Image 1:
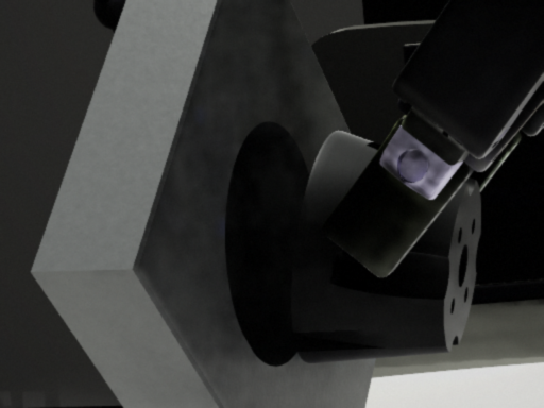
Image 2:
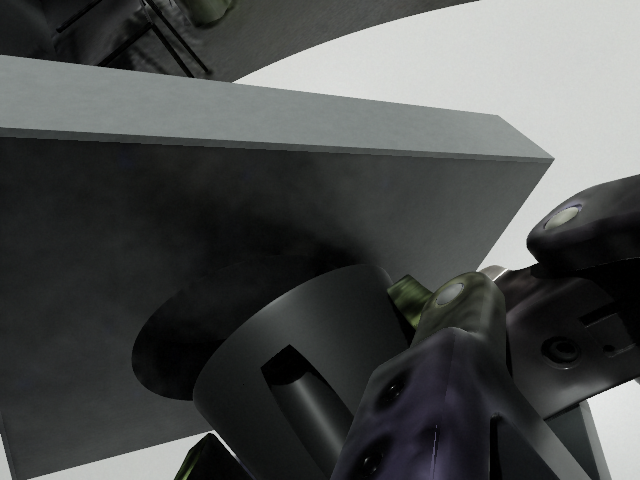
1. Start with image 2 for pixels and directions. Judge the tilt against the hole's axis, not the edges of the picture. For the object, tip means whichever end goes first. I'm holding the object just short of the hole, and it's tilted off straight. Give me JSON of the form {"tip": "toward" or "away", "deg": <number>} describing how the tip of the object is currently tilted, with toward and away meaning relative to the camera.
{"tip": "toward", "deg": 8}

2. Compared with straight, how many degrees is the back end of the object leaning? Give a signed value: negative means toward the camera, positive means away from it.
+8°

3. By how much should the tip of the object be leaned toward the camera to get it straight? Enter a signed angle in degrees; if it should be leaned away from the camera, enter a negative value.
-8°

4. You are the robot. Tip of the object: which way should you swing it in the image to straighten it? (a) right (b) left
a

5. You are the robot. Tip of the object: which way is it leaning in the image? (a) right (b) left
b

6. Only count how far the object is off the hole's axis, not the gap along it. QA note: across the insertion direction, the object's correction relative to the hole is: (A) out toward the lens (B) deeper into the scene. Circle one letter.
B

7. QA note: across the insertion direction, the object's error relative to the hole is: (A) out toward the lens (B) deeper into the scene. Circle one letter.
A

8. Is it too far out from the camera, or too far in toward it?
Too far in toward the camera, 1.0 mm.

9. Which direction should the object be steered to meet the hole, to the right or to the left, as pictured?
It should be steered to the left.

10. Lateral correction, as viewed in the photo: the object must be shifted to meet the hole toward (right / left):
Left

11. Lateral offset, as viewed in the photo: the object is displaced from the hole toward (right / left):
Right
